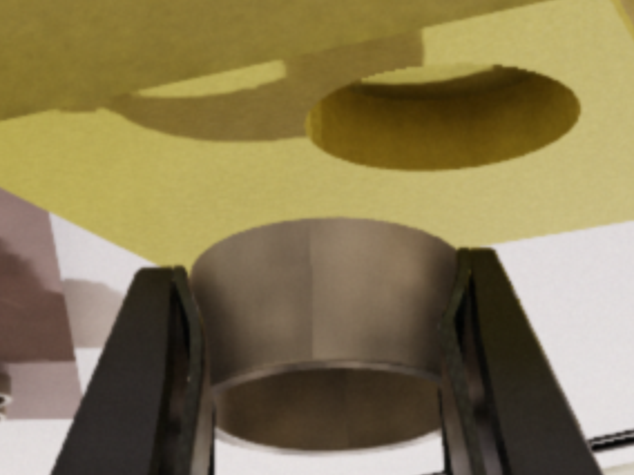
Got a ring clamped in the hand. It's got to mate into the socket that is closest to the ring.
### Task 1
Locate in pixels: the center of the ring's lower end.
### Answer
(329, 279)

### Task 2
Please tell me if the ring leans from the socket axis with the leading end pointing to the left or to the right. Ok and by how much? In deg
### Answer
1° right

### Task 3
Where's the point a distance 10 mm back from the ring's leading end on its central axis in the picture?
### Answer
(332, 380)

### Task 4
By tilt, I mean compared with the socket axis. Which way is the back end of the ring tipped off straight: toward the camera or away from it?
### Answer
The back end is tipped toward the camera.

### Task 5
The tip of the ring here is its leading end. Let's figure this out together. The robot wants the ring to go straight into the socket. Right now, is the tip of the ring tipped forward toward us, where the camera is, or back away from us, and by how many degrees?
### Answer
Back away from us, 8 degrees.

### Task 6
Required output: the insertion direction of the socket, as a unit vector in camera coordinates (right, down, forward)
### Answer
[-0.06, -0.96, 0.26]

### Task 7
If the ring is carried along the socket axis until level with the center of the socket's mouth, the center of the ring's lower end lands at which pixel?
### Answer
(322, 128)

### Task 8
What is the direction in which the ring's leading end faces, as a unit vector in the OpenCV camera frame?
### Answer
[-0.05, -0.92, 0.39]

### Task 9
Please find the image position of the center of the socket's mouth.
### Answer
(443, 122)
